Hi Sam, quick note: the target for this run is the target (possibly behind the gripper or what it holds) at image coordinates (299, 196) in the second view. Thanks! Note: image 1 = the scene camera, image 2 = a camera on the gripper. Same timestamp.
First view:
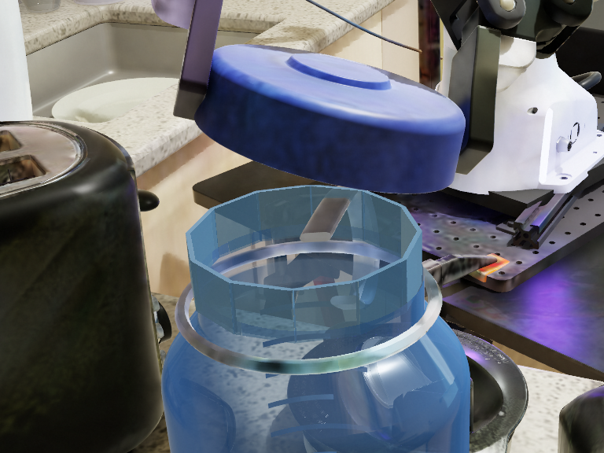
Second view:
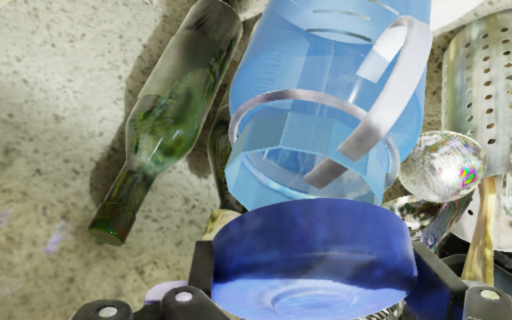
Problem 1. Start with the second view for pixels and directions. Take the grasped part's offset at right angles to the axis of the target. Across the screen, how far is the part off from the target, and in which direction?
8.1 mm to the right
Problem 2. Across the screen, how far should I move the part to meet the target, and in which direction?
8.1 mm to the left
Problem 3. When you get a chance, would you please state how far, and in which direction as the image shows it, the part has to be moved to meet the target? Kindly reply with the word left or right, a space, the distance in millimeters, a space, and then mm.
left 8.1 mm
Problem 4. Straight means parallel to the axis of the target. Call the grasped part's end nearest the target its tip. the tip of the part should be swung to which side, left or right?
right
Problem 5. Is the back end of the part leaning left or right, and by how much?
Right, 16°
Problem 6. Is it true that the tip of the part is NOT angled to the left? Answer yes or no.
no
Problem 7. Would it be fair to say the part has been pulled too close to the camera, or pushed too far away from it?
pulled
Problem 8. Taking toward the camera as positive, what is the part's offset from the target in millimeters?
5.1 mm
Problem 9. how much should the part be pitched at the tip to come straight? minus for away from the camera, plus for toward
+2°
